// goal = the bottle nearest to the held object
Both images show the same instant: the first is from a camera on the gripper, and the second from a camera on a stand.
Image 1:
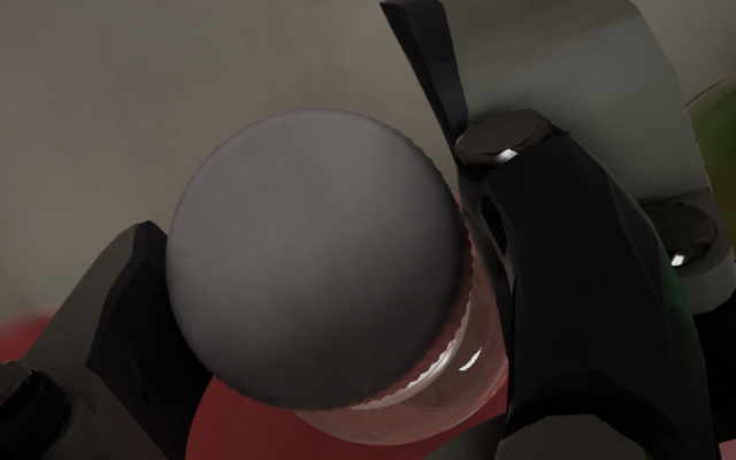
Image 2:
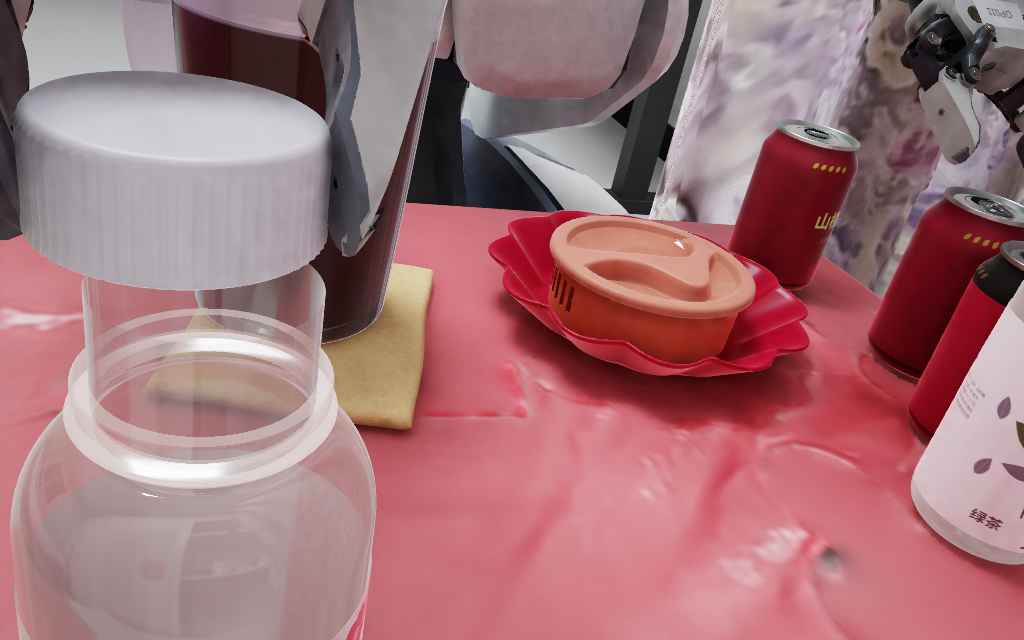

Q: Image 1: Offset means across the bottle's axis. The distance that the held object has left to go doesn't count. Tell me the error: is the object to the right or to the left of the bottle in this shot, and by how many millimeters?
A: To the right, 3.6 millimeters

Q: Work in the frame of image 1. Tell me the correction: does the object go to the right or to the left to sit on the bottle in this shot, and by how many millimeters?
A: To the left, 3.6 millimeters

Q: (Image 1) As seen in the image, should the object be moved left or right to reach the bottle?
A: Left

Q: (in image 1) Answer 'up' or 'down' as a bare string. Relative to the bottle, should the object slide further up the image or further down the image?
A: down

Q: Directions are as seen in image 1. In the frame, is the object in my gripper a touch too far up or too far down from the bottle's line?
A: up
